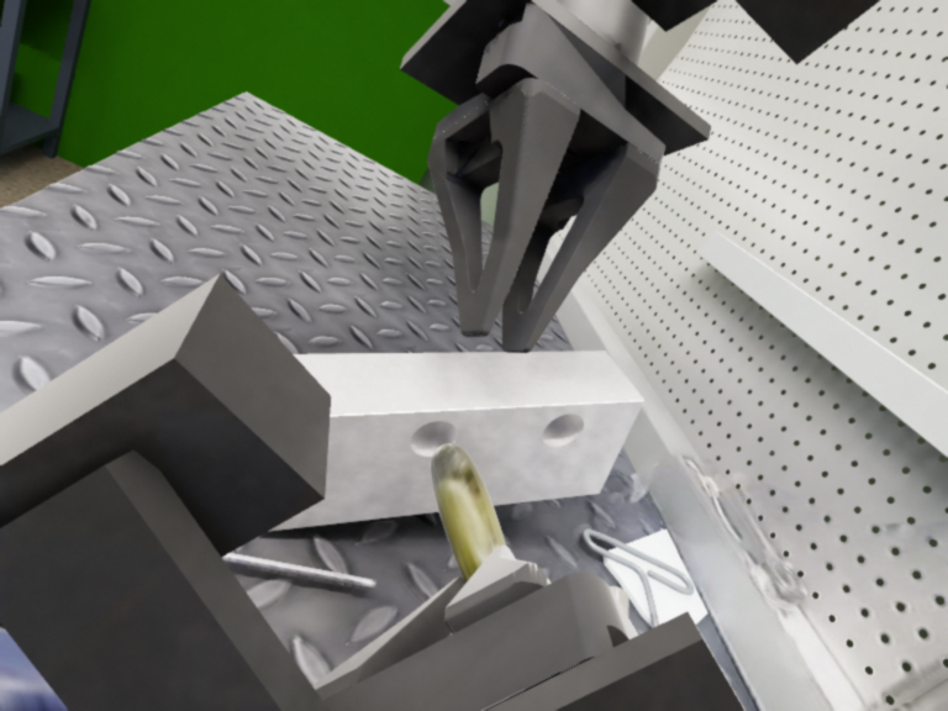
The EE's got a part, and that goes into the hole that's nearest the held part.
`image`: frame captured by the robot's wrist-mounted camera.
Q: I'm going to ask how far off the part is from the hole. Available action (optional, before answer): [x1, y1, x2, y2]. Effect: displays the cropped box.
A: [350, 310, 630, 590]
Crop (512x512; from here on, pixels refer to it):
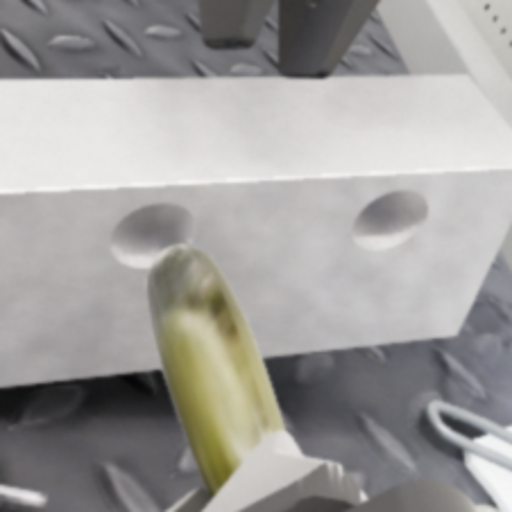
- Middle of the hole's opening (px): (153, 236)
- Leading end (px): (174, 258)
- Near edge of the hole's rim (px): (143, 206)
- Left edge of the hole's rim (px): (111, 251)
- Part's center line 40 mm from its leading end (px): (237, 434)
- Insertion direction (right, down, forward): [-0.29, -0.59, 0.75]
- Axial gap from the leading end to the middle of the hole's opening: 13 mm
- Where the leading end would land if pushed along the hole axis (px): (160, 216)

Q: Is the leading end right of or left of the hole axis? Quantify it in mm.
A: Right, 3 mm

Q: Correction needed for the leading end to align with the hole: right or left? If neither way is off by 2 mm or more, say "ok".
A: Left

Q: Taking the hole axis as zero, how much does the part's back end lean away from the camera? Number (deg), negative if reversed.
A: 9

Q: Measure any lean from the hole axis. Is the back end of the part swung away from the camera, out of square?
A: Yes

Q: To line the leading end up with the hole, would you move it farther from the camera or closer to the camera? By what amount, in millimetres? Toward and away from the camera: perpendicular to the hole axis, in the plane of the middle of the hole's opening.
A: Farther, 5 mm

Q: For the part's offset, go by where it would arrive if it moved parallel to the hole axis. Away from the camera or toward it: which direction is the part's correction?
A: Away from the camera.
